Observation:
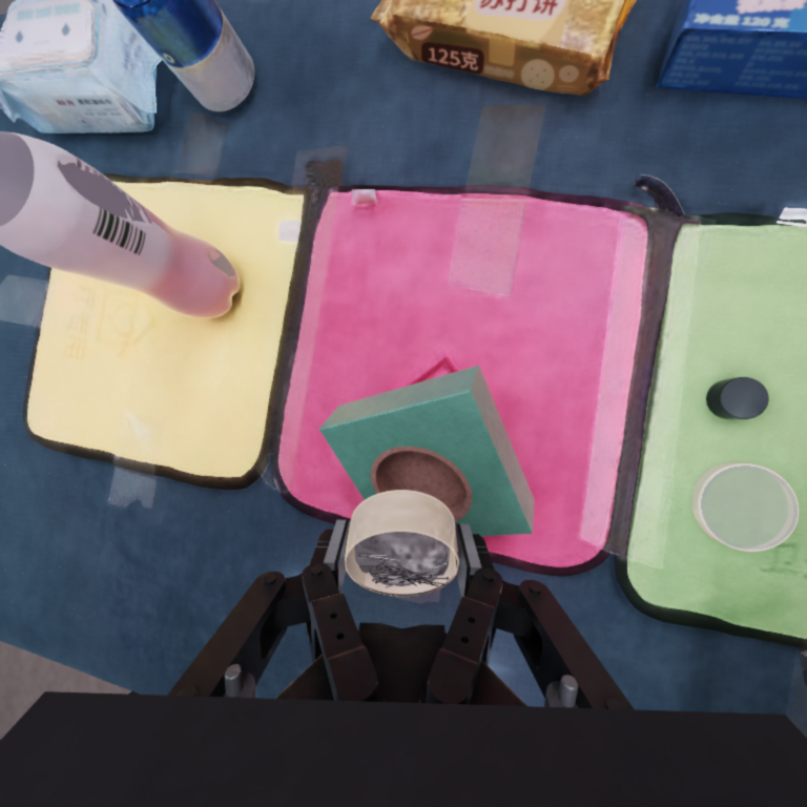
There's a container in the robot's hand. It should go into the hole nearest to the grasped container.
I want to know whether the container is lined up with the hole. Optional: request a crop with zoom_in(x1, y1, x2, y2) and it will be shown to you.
zoom_in(330, 420, 530, 620)
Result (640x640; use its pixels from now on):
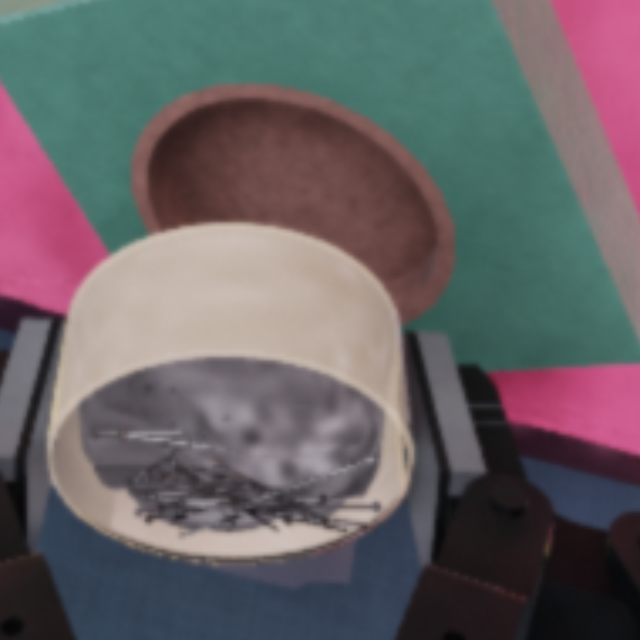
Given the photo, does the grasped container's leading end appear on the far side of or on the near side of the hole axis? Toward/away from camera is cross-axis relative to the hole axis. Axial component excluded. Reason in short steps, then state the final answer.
Leading end at (232, 336), hole at (287, 218)
Gap along the axis ≈ 33.8 mm
Pushed straight in, it lands at (288, 203)
Its miss has a component of 13.8 px to the near side
Scale that way ≈ 3.48 px/mm
Offset = 13.8 / 3.48 = 4.0 mm
Answer: Near side
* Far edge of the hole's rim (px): (250, 307)
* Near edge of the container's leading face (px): (275, 225)
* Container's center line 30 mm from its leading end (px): (229, 498)
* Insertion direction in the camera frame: [0.32, -0.52, 0.79]
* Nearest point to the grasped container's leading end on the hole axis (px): (232, 351)
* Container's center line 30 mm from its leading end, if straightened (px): (170, 486)
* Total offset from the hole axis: 4.1 mm
